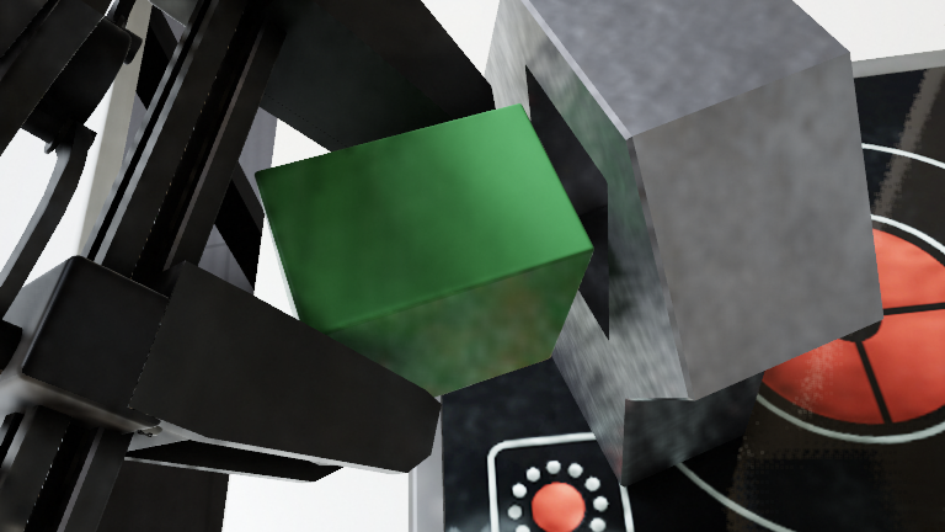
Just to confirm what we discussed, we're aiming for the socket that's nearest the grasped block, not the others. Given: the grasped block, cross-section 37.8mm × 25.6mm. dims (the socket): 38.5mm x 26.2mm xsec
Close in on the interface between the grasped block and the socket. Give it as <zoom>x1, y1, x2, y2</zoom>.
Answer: <zoom>150, 0, 630, 480</zoom>
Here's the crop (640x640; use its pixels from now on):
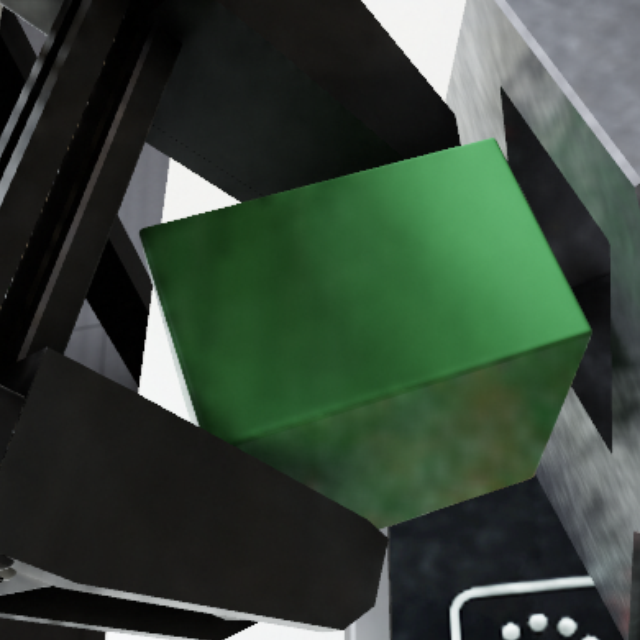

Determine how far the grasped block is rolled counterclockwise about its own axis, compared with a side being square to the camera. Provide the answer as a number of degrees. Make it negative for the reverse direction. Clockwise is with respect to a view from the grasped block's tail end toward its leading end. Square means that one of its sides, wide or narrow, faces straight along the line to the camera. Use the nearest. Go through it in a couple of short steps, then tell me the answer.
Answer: Across its leading end, its midline runs from (476, 234) to (561, 414)
Square to the camera, that would run from (485, 216) to (548, 425)
So it's rolled about 26° counterclockwise
So: +26

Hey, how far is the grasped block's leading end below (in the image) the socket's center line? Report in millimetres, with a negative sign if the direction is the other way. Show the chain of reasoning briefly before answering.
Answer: Leading end at (516, 321), socket at (559, 280)
Gap along the axis ≈ 5.7 mm
Pushed straight in, it lands at (561, 303)
Its miss has a component of 22.2 px down in the image
Scale that way ≈ 8.61 px/mm
Offset = 22.2 / 8.61 = 2.6 mm
So: +2.6

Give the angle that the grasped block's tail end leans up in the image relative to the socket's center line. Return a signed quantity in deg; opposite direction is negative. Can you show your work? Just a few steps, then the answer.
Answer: Leading end at (516, 321)
30 mm back along its center line: (269, 395)
If it were straight, that would be at (275, 416)
The difference has a component of 22.1 px up in the image
At about 8.91 px/mm, that's 22.1 / 8.91 = 2.5 mm
Its tail end leans asin(2.5 / 30) = 5° that way, so its leading end points down in the image
So: +5

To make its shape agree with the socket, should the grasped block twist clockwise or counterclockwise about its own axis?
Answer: Counterclockwise

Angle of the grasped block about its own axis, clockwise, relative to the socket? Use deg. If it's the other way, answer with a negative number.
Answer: +12

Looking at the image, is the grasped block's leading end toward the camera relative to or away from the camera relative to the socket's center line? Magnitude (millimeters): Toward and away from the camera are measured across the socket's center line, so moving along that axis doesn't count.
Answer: Away, 3.0 mm

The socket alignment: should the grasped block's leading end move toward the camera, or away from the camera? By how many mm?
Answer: Toward, 3.0 mm

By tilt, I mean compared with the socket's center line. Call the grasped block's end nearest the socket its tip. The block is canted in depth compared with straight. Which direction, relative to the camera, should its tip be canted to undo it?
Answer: Toward the camera

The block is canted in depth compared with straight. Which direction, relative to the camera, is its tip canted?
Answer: Away from the camera

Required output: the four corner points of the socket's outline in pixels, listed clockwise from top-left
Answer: (499, 83), (610, 242), (612, 455), (523, 306)

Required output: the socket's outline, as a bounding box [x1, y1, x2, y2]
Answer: [499, 83, 612, 455]

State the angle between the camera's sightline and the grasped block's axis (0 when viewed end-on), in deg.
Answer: 72°
